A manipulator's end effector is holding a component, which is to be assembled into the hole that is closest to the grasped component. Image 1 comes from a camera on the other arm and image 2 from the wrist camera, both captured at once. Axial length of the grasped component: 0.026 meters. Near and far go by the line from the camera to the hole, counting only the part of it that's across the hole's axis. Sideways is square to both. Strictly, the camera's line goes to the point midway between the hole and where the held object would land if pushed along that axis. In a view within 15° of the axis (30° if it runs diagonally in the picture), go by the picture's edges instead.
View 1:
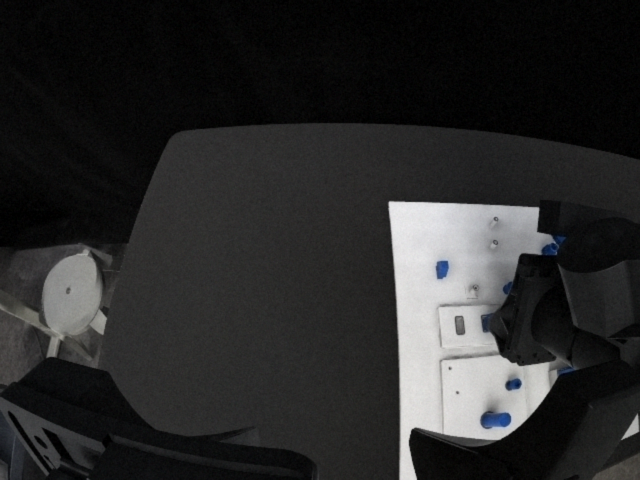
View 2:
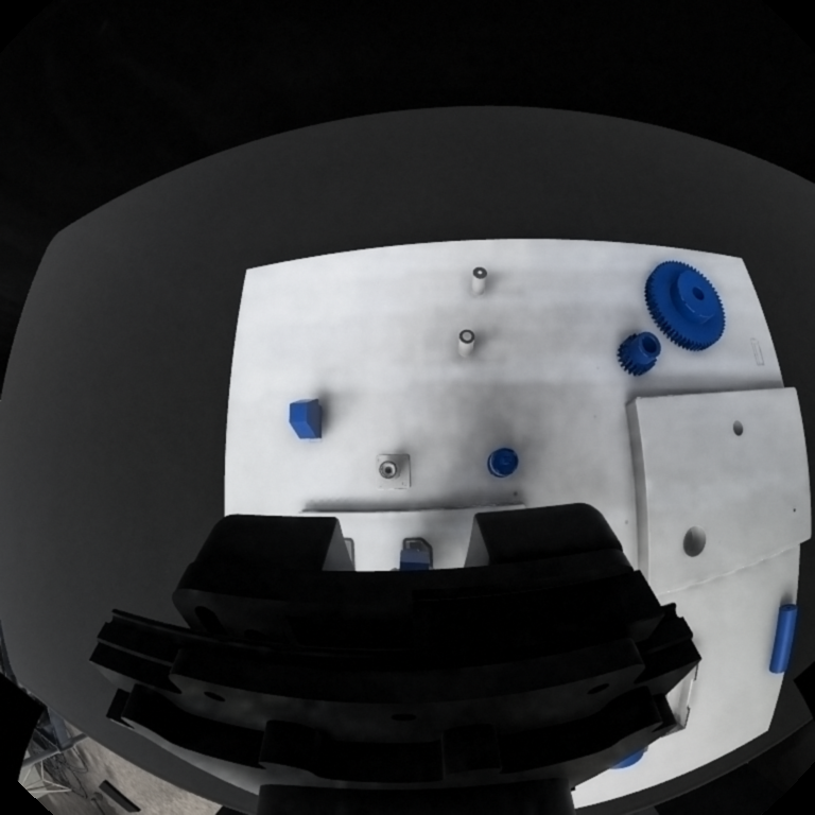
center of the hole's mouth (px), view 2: (417, 560)
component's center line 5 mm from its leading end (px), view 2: (412, 568)
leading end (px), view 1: (486, 324)
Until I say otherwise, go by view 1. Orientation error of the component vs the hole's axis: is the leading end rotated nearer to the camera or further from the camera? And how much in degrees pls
Hard to tell from this view: somewhere between 31 deg nearer and 5 deg further. I'd look again from closer, or from another side.
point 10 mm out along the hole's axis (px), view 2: (415, 564)
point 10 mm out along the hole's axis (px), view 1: (490, 321)
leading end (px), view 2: (412, 564)
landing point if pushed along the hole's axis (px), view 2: (412, 563)
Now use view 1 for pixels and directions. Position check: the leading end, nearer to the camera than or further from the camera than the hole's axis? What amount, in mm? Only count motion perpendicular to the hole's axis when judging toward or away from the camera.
2.6 mm nearer
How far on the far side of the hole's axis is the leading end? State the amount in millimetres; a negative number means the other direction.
-2.6
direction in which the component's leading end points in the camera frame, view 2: [0.00, 0.07, 1.00]
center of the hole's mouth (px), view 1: (486, 323)
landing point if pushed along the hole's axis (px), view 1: (485, 324)
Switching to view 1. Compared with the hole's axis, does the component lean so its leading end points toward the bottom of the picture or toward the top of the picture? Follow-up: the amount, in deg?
Hard to tell from this view: somewhere between 19 deg up and 17 deg down. I'd look again from closer, or from another side.
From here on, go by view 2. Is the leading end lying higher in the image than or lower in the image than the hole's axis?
lower
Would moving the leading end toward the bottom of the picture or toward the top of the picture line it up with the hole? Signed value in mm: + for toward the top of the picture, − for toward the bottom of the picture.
1.5
